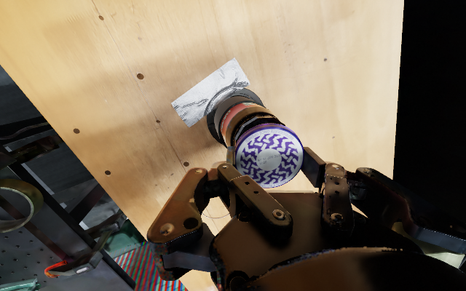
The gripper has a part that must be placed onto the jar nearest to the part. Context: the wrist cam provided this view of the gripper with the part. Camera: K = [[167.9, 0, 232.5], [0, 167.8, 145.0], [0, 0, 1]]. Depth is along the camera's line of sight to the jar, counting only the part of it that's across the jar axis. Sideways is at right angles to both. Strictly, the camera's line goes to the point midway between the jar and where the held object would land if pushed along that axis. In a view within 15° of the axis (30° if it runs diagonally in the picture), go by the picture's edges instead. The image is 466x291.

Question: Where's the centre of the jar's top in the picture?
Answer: [263, 145]

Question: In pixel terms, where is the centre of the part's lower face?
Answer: [267, 155]

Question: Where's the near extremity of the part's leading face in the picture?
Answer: [245, 131]

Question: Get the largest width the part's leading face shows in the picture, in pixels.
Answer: 70 px

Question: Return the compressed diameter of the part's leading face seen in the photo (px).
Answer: 60 px

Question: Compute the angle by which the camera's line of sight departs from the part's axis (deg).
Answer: 30.0 deg

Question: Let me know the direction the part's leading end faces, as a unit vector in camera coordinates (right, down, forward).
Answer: [0.01, -0.42, 0.91]

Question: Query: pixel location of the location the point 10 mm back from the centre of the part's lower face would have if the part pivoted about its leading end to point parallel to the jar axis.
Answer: [271, 160]

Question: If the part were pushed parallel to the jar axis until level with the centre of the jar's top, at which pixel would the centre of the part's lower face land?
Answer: [262, 150]

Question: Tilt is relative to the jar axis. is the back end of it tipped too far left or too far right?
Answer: left

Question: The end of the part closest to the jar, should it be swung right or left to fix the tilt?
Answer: It should be swung left.

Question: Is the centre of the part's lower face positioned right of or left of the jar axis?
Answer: left

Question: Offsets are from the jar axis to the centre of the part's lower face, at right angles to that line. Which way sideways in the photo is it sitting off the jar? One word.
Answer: left

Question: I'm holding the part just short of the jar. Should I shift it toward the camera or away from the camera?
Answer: I should shift it toward the camera.
